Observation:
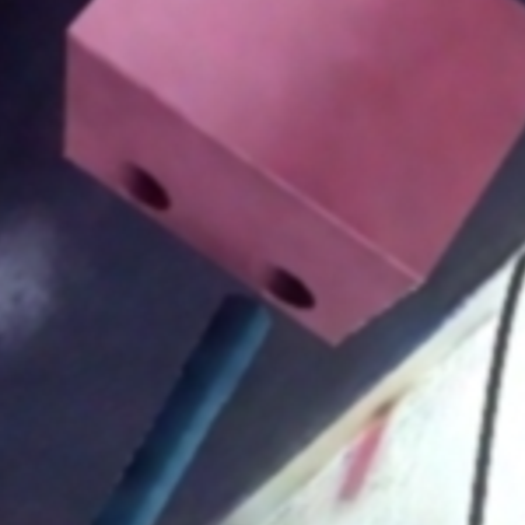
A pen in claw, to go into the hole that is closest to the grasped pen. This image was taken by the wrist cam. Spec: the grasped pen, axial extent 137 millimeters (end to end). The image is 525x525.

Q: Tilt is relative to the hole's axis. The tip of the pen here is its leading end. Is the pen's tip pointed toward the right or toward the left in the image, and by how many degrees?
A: Toward the left, 4°
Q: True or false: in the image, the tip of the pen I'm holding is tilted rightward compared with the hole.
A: False
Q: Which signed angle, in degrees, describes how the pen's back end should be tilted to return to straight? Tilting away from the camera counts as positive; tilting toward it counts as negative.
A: +5°
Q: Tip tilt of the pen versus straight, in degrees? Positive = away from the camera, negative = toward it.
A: +5°
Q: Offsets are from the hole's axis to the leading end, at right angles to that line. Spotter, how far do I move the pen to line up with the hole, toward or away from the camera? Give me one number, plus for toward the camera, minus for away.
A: +6 mm
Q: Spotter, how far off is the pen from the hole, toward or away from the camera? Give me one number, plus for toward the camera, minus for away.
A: -6 mm
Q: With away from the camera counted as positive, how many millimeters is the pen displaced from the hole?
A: 6 mm
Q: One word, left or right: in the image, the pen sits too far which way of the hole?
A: left
